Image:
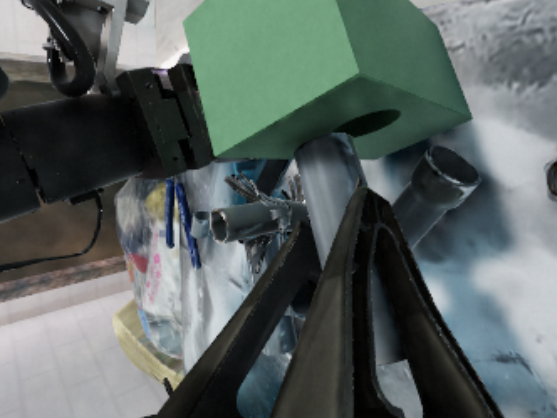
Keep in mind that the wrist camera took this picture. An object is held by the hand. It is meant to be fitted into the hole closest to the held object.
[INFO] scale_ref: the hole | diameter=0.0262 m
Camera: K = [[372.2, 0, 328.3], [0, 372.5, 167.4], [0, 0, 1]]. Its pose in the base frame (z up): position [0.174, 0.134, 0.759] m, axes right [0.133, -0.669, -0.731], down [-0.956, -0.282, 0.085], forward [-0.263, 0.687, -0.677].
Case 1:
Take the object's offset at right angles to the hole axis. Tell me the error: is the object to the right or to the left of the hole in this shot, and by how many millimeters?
To the left, 17 millimeters
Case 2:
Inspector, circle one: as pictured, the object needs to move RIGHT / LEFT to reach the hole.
Right
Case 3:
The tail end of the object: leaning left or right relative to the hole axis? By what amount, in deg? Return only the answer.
Left, 0.5°
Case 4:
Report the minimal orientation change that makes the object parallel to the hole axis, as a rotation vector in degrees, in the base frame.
[4, -5, -5]
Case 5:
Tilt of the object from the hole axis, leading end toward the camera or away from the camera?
Away
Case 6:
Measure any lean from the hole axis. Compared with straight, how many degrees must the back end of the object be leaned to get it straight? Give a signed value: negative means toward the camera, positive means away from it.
+8.4°
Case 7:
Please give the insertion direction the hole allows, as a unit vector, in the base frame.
[0.81, 0.58, 0.00]
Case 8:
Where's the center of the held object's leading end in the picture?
(323,145)
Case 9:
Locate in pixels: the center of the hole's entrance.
(365,125)
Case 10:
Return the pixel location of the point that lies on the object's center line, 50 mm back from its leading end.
(362,287)
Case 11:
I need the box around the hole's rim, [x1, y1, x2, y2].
[330, 109, 400, 139]
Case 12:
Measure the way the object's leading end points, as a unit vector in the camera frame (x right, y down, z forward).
[-0.25, -0.91, 0.33]
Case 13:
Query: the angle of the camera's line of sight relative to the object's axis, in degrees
67.4°
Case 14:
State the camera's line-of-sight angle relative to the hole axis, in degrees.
74.8°
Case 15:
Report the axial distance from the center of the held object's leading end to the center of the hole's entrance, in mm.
3 mm
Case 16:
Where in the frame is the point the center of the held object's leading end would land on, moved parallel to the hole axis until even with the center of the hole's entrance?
(321,138)
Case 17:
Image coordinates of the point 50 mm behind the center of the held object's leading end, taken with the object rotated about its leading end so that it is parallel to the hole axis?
(365,285)
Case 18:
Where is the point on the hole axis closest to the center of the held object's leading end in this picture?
(367,132)
